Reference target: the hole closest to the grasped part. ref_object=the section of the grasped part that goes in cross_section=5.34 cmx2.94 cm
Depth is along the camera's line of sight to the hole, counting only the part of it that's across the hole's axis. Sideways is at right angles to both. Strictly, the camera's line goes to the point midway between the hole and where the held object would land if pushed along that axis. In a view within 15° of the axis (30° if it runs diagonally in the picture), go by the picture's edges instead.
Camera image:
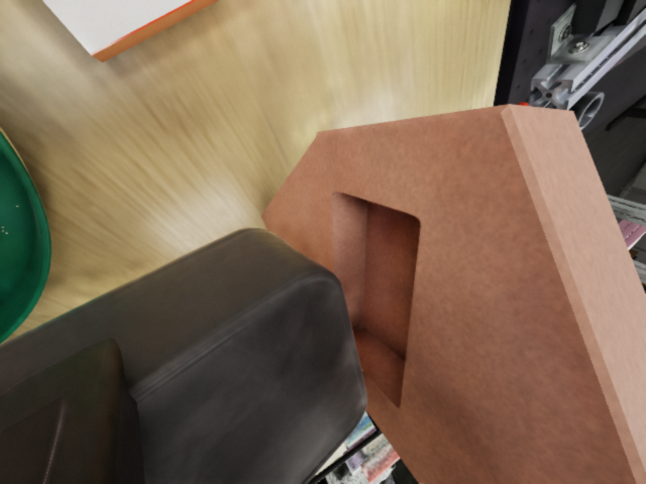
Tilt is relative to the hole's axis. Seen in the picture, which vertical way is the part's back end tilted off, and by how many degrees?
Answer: Down, 14°

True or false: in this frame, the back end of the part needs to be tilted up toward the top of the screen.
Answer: True
